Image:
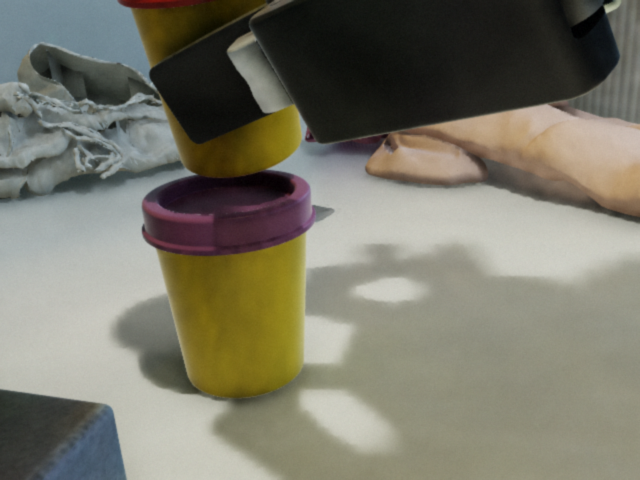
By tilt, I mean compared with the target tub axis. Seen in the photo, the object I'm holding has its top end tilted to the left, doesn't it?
Yes
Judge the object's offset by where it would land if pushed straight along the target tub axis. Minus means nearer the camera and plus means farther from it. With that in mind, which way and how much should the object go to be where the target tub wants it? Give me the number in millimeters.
-13.3 mm
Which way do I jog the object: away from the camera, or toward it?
toward
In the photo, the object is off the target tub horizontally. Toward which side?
The right side
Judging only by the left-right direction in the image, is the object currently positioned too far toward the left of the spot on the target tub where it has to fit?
No
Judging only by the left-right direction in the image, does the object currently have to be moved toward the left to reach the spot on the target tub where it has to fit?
Yes
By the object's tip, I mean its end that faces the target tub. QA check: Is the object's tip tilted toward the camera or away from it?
The tip is tilted 12° away from the camera.
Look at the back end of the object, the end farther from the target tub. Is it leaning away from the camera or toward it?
Toward it
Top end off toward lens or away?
toward
